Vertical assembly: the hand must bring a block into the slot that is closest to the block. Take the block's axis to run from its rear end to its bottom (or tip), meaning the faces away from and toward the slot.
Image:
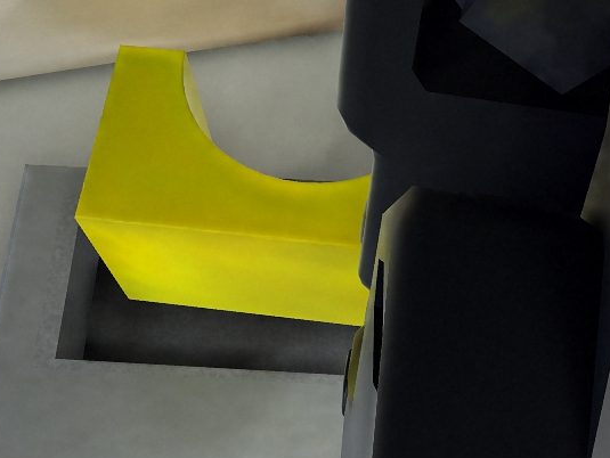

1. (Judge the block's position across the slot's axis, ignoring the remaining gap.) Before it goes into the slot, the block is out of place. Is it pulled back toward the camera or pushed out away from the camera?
Pushed out
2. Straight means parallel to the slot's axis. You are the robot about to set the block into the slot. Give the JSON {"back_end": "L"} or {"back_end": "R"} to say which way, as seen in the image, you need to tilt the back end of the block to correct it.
{"back_end": "R"}
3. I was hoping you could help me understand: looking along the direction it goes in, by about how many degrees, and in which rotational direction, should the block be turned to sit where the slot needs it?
6° counterclockwise
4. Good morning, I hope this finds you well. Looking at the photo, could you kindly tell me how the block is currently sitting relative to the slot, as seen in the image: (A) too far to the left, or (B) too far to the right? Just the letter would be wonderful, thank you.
B
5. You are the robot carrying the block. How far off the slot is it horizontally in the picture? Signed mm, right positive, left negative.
+12.7 mm
